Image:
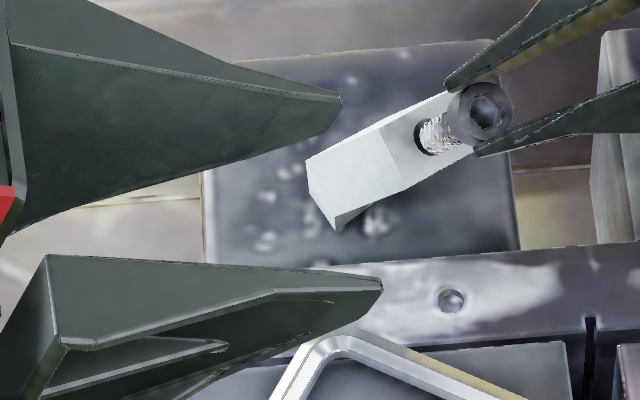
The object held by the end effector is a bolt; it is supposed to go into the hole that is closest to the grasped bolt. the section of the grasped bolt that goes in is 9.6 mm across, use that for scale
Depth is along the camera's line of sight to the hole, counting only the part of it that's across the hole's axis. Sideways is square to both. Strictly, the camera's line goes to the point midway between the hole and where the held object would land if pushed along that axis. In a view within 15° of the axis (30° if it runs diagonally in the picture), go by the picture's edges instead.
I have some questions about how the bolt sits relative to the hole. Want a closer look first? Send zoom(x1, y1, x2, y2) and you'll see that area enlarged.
zoom(400, 70, 530, 200)
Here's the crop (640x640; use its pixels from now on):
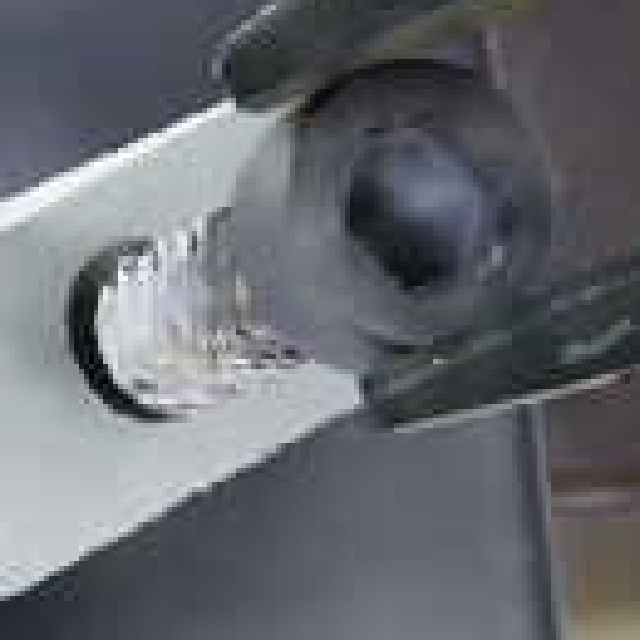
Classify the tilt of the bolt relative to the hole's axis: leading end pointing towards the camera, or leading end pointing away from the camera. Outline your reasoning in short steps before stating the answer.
If it were straight, the bolt would be seen about 33° from end-on
It's seen about 19° from end-on
Its rear end leans 33 - 19 = 14° towards the camera, so its leading end points away from the camera
Final answer: away
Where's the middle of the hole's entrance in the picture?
(148, 330)
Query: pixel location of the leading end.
(173, 330)
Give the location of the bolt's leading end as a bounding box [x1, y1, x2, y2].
[91, 245, 255, 414]
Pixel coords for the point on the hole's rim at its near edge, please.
(74, 361)
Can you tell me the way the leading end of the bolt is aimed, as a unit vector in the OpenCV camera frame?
[-0.25, 0.12, 0.96]
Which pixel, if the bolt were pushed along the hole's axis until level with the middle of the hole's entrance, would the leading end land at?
(152, 339)
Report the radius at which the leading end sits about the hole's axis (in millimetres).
0.5 mm
